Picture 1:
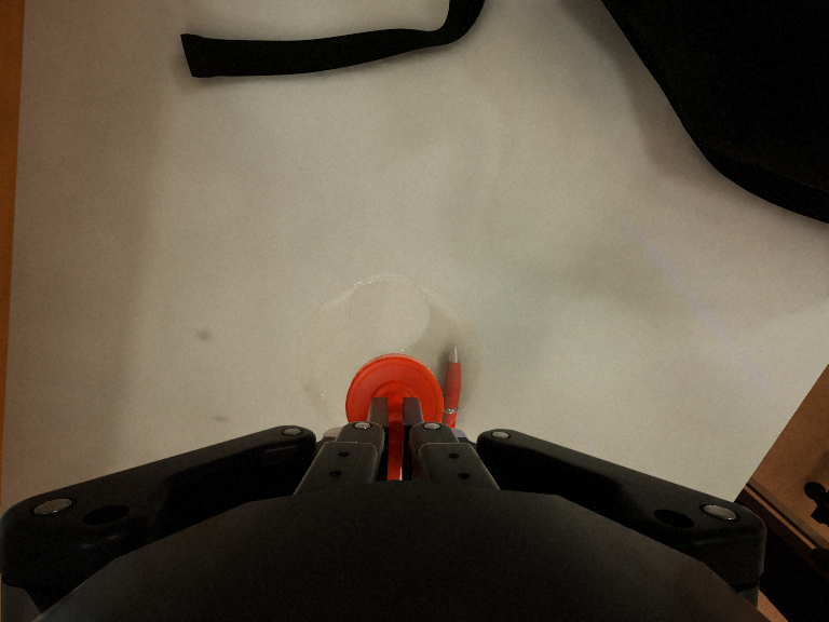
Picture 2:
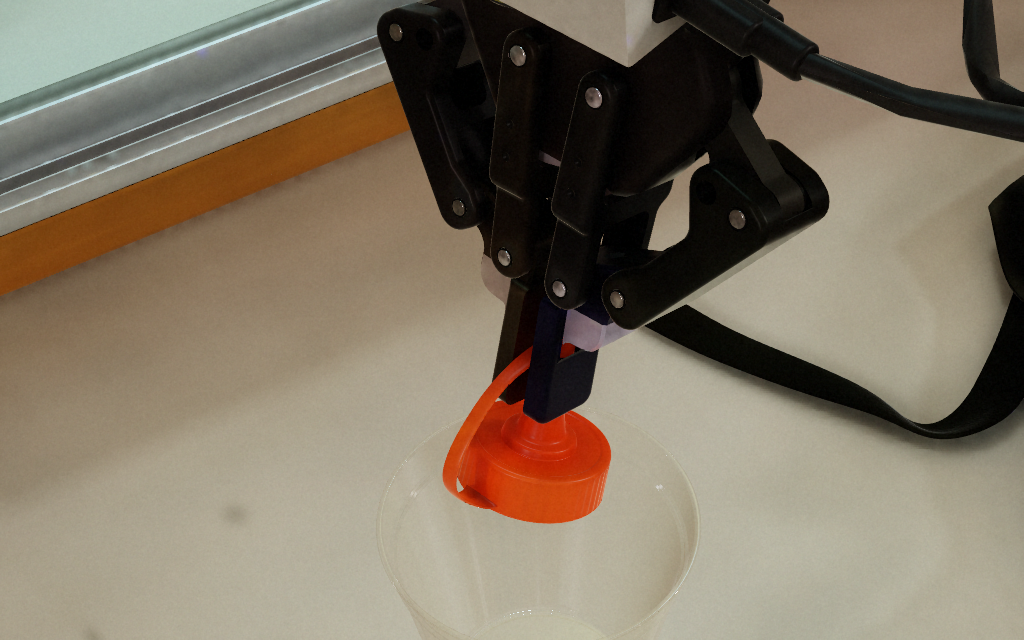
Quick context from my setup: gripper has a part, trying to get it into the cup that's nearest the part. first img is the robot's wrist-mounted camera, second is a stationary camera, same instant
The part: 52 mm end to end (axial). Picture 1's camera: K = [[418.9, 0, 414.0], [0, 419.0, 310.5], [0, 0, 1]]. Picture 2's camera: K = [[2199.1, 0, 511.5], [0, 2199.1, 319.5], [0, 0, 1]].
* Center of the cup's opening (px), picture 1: (391, 367)
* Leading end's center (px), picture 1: (394, 402)
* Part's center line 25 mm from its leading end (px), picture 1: (394, 415)
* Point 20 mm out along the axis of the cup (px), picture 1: (392, 387)
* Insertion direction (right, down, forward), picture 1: [-0.08, -0.32, 0.94]
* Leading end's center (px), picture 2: (527, 480)
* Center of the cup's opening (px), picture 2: (538, 520)
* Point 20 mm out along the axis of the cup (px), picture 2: (537, 474)
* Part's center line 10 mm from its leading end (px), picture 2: (533, 450)
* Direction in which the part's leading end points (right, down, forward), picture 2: [-0.18, 0.85, 0.49]
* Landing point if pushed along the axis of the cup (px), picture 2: (528, 533)
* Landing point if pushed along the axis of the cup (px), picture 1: (392, 377)
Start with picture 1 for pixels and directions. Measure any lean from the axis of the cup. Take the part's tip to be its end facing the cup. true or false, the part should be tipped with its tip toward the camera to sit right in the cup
true
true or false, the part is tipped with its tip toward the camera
false
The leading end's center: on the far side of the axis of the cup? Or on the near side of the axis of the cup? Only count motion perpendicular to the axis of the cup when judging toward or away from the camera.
Far side
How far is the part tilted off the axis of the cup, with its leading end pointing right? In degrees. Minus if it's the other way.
0
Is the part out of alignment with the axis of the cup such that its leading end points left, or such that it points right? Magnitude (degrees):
0°
